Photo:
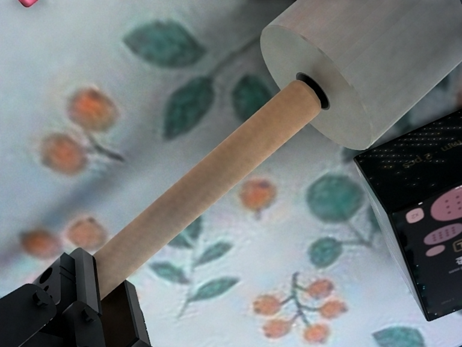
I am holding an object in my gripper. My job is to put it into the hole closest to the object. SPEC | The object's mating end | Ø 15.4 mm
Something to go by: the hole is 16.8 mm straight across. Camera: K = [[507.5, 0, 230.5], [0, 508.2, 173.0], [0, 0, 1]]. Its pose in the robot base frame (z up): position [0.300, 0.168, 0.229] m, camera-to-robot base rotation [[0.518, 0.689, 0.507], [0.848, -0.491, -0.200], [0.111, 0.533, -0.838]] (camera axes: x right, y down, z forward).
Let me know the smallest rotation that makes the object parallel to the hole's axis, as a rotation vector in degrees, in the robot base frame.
[-13, -3, -6]
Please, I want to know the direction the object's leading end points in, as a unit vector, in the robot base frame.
[-0.12, 0.98, -0.16]
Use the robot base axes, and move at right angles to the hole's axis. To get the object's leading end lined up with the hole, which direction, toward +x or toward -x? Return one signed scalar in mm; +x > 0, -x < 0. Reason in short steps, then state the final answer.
Move toward the bottom of the picture ≈ 0.2 mm, along [0.87, 0.19, 0.46]
Move away from the viewer ≈ 10.6 mm, along [0.50, -0.33, -0.80]
x: 0.2 × 0.87 + 10.6 × 0.5 = 5.5 mm
=> 5.5
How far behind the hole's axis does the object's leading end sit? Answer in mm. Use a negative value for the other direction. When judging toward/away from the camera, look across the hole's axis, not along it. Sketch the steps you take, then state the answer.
Leading end at (313, 90), hole at (312, 91)
Gap along the axis ≈ 3.4 mm
Pushed straight in, it lands at (320, 84)
Its miss has a component of 10.6 px toward the viewer
Scale that way ≈ 0.99 px/mm
Offset = 10.6 / 0.99 = 10.7 mm
=> -10.7
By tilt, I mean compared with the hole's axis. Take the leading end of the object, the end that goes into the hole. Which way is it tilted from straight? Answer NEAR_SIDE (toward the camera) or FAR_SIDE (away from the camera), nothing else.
NEAR_SIDE
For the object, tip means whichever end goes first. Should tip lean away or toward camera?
away
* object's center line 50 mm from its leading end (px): (210, 179)
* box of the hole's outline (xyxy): [297, 74, 328, 108]
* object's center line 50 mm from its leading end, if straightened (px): (211, 180)
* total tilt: 15°
